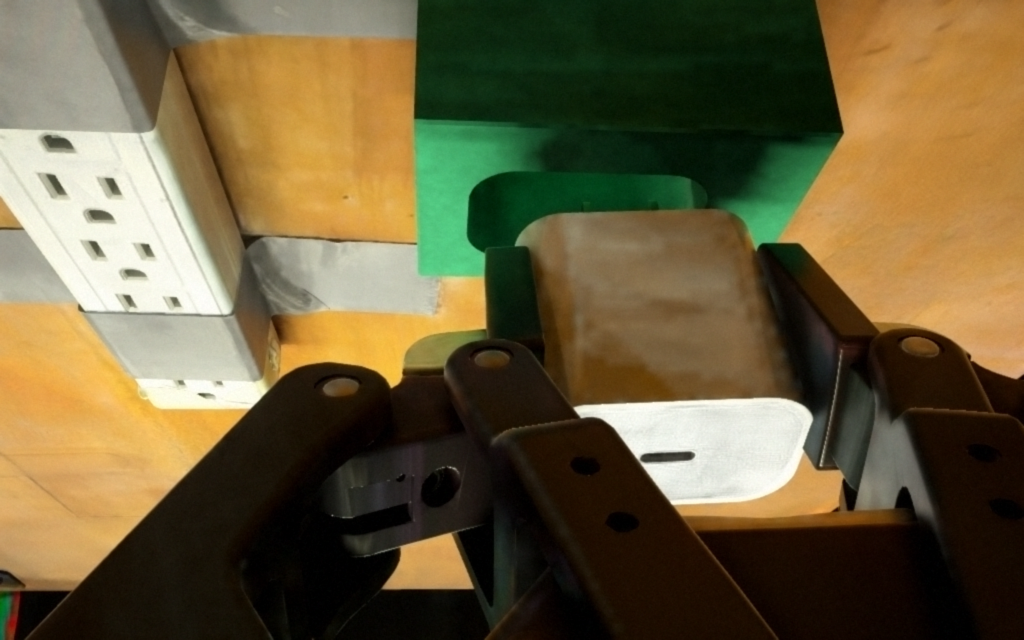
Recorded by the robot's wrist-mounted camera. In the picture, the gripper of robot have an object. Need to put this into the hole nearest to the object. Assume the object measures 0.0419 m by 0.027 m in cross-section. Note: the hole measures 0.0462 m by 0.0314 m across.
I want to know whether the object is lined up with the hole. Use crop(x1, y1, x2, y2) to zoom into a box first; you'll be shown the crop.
crop(330, 20, 900, 590)
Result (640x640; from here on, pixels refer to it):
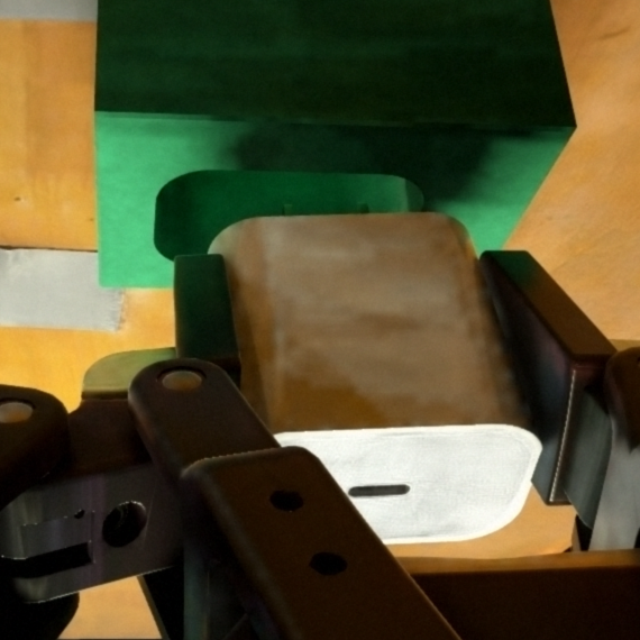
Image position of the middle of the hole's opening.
[285, 224]
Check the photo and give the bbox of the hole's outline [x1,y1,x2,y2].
[153, 169, 423, 270]
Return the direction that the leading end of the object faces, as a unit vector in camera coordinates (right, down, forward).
[-0.06, -0.73, 0.68]
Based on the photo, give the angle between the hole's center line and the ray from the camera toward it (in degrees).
58°
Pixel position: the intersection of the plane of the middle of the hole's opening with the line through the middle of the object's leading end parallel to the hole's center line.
[322, 204]
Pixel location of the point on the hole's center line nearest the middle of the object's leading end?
[285, 232]
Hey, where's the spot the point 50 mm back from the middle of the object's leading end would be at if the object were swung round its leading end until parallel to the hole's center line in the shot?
[345, 492]
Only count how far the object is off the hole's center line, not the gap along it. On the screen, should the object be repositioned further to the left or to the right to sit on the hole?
It should be repositioned further to the left.
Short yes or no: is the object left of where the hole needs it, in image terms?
No
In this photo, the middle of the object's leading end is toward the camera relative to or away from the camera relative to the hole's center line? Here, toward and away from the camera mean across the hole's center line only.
Toward
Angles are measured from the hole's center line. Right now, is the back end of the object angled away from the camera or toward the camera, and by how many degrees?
Toward the camera, 16 degrees
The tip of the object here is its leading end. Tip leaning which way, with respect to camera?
Away from the camera.
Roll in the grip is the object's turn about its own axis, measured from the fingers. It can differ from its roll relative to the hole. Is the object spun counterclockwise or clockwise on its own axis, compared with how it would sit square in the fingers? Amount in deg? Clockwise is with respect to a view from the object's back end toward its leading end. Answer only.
Counterclockwise, 1°
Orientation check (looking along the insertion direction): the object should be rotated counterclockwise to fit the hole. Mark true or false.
False
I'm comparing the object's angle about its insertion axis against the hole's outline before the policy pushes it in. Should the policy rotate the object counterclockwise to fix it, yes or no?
No.
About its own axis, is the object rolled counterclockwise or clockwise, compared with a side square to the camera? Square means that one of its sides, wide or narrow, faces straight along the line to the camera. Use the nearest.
Clockwise
